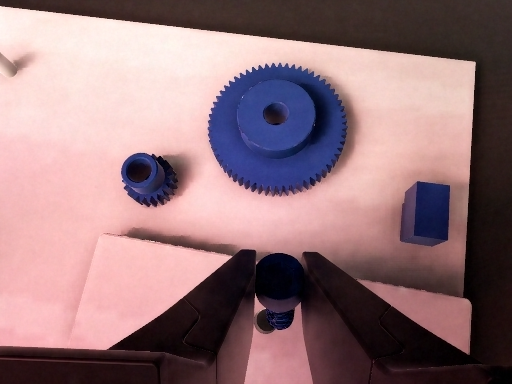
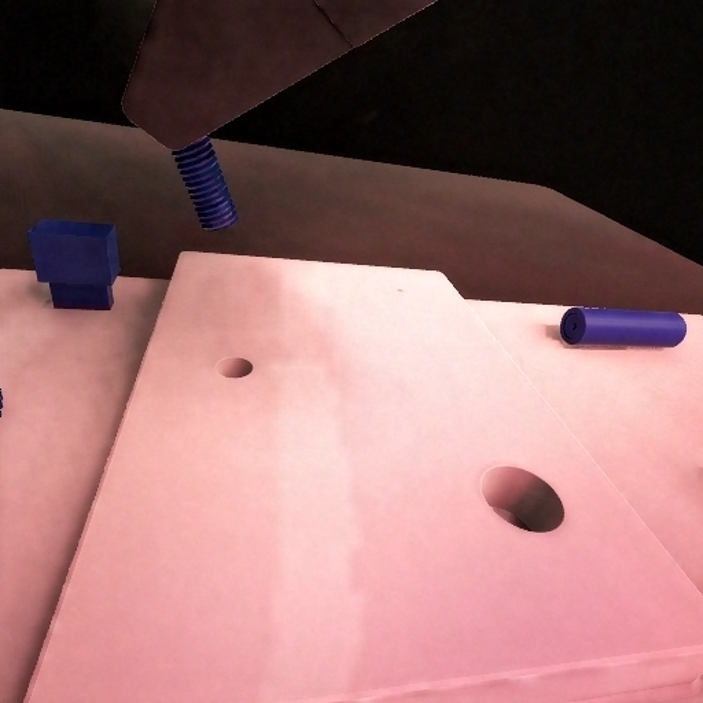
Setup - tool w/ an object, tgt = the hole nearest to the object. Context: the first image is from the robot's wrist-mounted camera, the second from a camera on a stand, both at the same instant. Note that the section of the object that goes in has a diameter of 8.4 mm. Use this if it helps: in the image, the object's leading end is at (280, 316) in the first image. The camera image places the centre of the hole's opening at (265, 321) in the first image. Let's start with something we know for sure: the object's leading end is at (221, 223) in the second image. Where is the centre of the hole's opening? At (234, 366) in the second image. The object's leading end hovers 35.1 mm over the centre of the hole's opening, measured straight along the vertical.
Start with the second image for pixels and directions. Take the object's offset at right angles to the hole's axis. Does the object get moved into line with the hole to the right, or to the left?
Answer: right
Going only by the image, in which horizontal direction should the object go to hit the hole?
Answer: Rightward
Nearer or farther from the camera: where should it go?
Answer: nearer
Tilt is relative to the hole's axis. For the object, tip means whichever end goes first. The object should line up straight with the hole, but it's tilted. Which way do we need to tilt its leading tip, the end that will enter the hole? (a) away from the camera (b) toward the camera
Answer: b
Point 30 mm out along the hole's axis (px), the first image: (261, 325)
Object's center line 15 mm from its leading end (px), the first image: (279, 296)
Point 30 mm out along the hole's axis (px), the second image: (237, 255)
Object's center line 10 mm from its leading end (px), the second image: (202, 178)
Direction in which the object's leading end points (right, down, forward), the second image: [0.21, 0.75, 0.62]
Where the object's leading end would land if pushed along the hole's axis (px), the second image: (220, 354)
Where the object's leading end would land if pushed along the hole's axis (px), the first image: (281, 313)
